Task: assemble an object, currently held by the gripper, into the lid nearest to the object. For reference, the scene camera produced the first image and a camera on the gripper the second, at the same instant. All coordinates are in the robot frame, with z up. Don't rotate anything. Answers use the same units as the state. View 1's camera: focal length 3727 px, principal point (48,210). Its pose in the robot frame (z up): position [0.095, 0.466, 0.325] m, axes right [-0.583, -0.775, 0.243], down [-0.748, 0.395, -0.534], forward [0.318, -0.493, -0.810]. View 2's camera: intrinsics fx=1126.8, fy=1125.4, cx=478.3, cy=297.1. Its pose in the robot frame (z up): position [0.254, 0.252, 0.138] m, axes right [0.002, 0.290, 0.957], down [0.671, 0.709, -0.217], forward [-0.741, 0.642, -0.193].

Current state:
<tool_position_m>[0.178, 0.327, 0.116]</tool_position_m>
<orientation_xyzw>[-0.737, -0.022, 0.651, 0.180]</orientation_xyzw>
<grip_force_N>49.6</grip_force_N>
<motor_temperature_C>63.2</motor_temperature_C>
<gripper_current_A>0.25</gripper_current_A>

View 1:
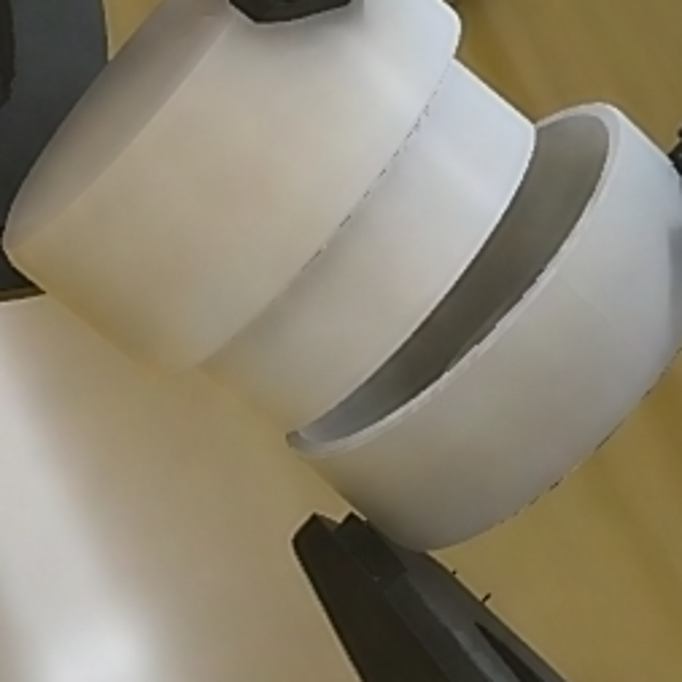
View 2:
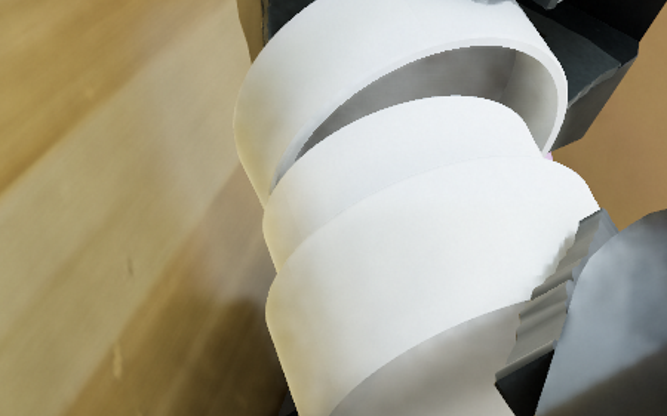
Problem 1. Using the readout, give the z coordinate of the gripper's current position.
0.116 m

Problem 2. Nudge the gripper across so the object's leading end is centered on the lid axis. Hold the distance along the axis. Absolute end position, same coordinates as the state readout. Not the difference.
[0.177, 0.326, 0.120]
